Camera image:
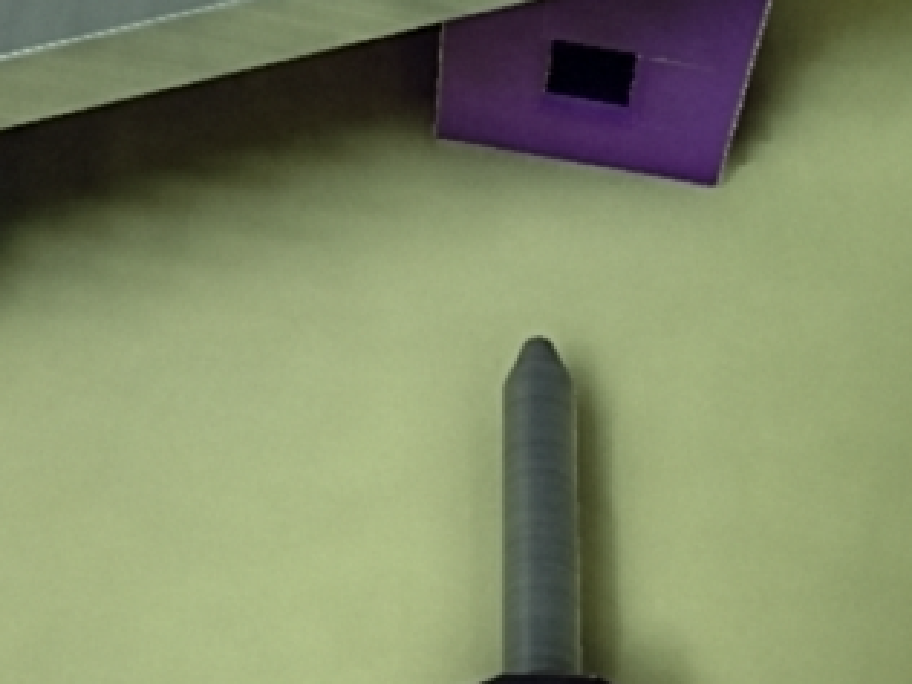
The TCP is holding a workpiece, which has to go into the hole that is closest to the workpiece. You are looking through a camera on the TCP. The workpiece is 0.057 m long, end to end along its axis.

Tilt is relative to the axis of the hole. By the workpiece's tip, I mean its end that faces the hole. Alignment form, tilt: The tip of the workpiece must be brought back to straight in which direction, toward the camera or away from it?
The tip must be brought back 6° toward the camera.
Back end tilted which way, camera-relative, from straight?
Toward the camera.
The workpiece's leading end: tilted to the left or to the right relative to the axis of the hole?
left
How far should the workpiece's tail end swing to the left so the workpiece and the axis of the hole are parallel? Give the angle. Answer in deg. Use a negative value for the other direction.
10
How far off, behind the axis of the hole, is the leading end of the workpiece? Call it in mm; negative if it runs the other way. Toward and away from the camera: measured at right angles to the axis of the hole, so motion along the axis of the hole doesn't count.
2.4
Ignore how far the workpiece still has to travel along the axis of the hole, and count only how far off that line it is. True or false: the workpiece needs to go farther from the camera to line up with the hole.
False
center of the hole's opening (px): (589, 79)
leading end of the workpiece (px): (538, 341)
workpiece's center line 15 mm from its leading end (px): (539, 526)
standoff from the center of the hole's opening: 20.9 mm
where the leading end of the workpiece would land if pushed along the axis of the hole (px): (586, 100)
